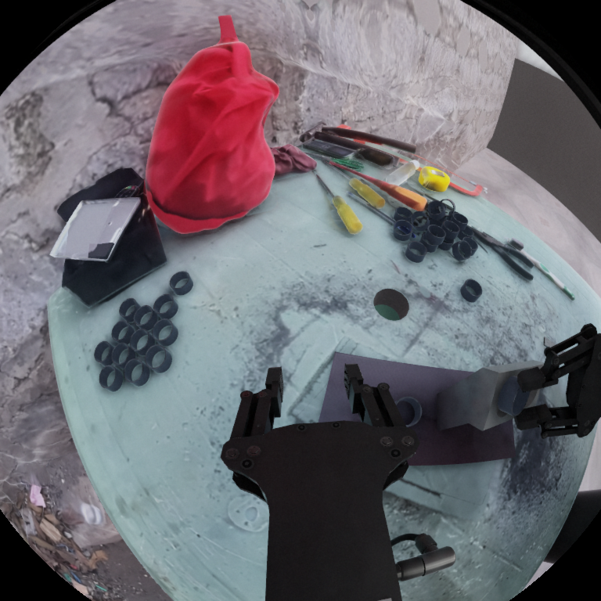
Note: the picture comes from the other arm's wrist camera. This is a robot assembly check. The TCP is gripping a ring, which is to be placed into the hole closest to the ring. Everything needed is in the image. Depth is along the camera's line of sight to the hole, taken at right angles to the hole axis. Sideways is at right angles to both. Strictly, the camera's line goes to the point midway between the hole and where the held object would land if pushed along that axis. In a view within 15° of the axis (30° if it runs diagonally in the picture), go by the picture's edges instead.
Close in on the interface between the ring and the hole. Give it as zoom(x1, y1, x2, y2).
zoom(440, 330, 540, 430)
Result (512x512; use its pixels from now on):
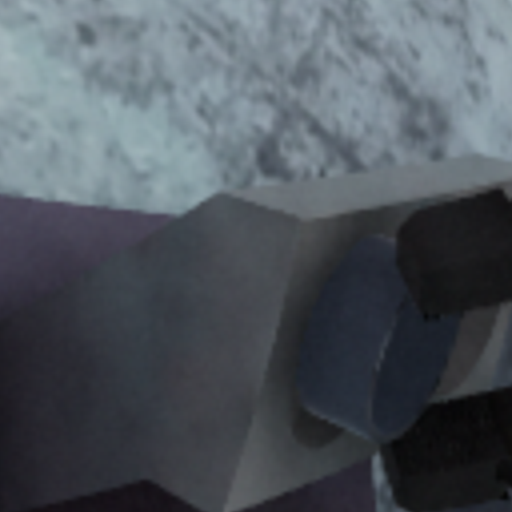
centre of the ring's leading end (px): (350, 325)
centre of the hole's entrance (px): (348, 354)
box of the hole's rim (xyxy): [290, 256, 399, 449]
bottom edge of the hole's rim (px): (306, 449)
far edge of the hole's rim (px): (384, 367)
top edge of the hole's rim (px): (385, 257)
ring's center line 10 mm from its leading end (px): (397, 343)
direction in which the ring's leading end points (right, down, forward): [-0.19, -0.05, 0.98]
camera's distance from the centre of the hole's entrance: 23.5 cm
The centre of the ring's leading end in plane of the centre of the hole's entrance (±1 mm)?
yes
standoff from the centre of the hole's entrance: 0.3 mm
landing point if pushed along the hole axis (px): (348, 324)
